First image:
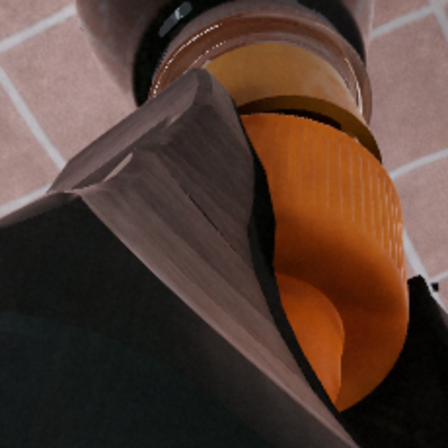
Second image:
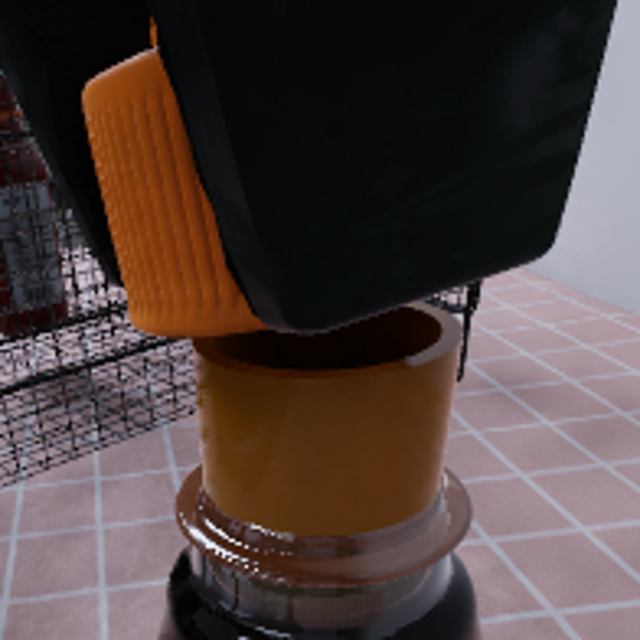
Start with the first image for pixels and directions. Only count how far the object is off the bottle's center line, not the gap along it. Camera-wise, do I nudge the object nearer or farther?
nearer
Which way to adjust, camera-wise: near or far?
Near.
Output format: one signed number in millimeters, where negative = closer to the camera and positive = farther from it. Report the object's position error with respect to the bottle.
2
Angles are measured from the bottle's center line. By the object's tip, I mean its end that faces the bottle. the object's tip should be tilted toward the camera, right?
yes
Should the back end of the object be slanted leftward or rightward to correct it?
It should be slanted rightward.
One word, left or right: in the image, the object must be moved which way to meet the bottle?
right
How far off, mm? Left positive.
3 mm
